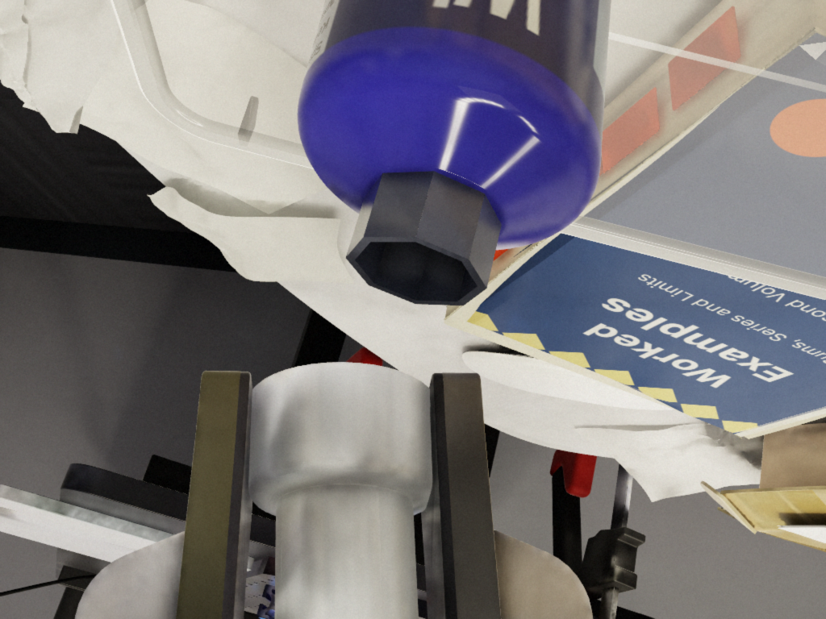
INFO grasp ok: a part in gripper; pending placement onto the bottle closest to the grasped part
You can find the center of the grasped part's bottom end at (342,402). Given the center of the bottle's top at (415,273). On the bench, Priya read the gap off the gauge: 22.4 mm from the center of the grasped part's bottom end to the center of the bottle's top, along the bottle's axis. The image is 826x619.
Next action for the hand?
Swing the part's rear end 14° left and 7° away from the camera, pivoting on its leading end. Shift the part 5.3 mm right and 3.7 mm toward the camera. Then push it straight on.
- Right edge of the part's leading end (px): (433,406)
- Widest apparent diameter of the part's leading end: 186 px
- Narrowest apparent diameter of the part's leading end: 76 px
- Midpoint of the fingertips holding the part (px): (342,405)
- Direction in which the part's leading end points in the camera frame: [-0.02, -0.87, 0.50]
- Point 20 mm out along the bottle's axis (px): (383,389)
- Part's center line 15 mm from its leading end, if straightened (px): (314,498)
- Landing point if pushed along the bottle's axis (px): (380,273)
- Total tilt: 16°
